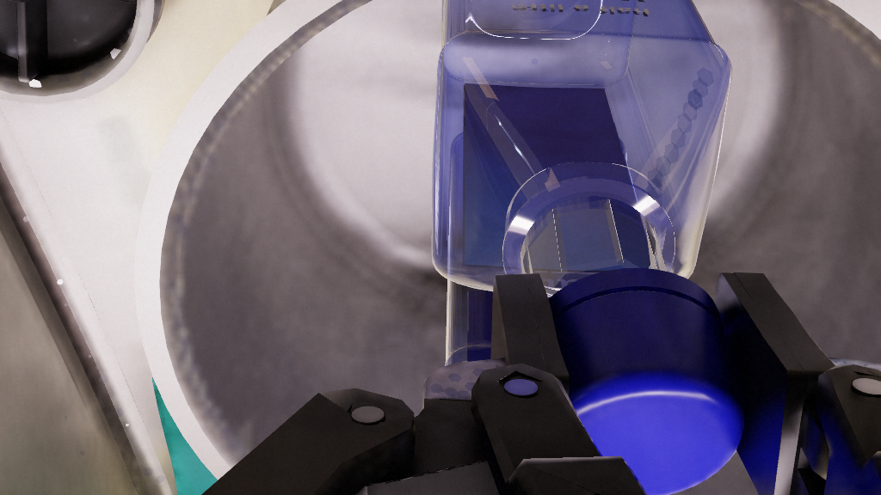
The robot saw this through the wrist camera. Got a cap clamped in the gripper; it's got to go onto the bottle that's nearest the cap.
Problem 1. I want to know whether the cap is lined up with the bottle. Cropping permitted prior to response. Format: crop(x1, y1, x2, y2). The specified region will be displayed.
crop(430, 145, 780, 495)
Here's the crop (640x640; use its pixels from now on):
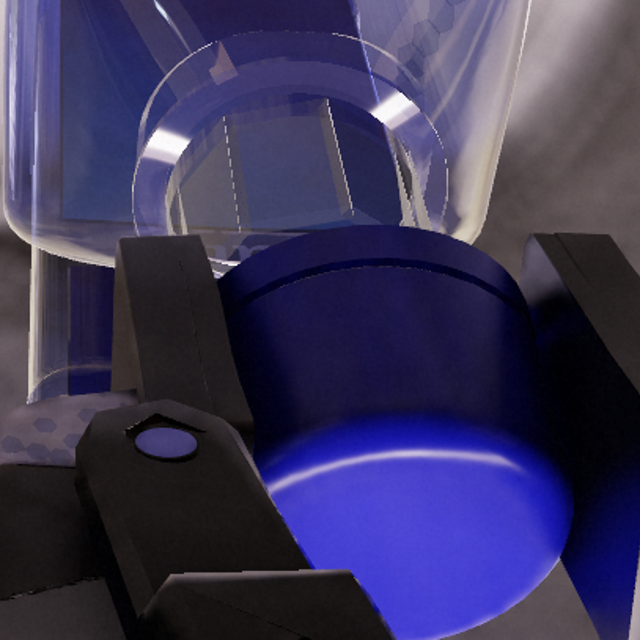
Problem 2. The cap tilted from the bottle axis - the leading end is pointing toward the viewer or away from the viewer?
toward
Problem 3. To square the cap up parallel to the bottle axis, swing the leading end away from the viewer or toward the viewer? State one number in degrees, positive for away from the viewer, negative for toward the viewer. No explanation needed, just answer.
10
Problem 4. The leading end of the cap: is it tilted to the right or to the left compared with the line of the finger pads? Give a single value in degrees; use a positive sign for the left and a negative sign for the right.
0
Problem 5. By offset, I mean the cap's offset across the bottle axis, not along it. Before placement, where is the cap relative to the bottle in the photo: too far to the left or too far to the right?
It's too far to the right.
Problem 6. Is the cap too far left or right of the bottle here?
right
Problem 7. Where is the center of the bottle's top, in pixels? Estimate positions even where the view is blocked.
[312, 323]
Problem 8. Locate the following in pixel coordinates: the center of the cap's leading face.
[352, 350]
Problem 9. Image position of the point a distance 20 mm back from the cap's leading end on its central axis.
[385, 531]
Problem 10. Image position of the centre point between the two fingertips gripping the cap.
[348, 347]
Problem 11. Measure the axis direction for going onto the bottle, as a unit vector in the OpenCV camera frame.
[0.02, -0.54, 0.84]
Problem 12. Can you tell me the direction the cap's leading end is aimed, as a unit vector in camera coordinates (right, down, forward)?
[-0.01, -0.68, 0.73]
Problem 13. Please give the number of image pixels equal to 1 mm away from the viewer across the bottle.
8.7
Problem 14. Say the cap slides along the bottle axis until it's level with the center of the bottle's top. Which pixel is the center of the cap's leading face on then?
[345, 316]
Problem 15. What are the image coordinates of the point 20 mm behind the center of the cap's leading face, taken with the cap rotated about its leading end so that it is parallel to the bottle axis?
[384, 501]
